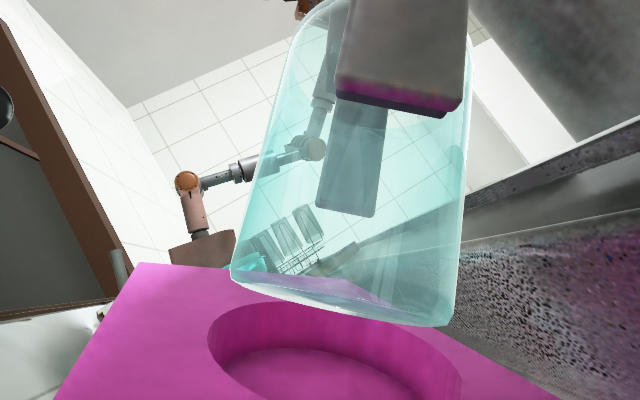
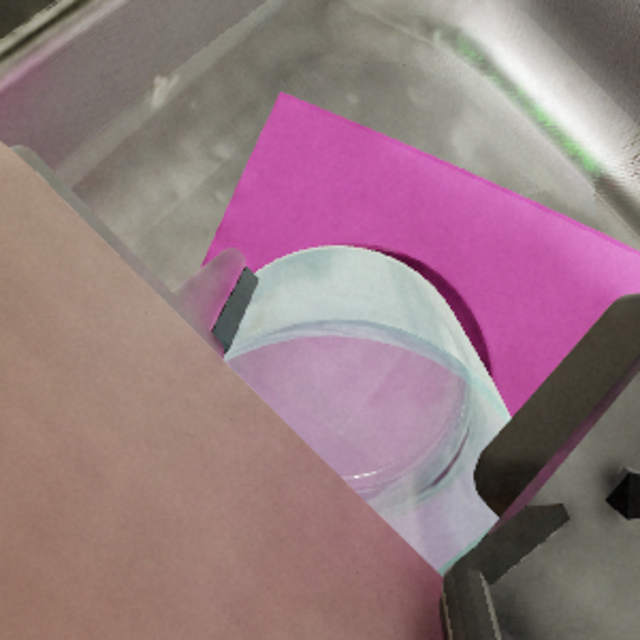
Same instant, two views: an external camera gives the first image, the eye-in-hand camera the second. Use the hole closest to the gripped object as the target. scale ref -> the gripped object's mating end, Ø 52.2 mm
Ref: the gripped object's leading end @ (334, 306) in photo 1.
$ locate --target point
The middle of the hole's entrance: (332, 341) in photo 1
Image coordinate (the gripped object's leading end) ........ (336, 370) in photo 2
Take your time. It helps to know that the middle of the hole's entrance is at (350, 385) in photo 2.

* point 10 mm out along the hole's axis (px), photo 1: (340, 300)
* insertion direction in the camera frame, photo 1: [-0.17, 0.98, -0.04]
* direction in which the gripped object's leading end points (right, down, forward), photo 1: [-0.20, 0.91, -0.37]
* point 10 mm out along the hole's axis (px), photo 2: (340, 387)
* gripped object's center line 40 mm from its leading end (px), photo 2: (334, 447)
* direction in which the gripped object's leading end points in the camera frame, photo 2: [-0.05, -0.38, 0.93]
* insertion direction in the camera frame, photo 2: [0.14, -0.10, 0.98]
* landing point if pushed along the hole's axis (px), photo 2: (345, 369)
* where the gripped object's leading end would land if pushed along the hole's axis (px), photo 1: (327, 345)
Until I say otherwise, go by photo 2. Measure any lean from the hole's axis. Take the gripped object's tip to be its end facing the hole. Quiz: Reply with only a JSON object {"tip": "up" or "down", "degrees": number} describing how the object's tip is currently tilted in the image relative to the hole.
{"tip": "up", "degrees": 16}
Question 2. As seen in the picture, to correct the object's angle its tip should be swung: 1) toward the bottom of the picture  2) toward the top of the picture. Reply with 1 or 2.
1
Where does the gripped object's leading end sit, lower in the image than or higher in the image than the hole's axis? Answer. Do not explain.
higher
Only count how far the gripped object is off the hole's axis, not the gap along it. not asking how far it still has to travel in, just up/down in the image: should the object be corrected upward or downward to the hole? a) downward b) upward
a
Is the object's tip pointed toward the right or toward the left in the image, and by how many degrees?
Toward the left, 11°
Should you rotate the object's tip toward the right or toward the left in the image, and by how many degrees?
Toward the right, 11°
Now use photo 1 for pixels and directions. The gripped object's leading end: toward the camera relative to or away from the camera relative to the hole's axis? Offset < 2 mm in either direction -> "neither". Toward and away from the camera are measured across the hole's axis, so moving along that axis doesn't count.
toward
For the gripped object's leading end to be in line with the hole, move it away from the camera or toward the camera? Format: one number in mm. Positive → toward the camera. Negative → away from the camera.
-3.1
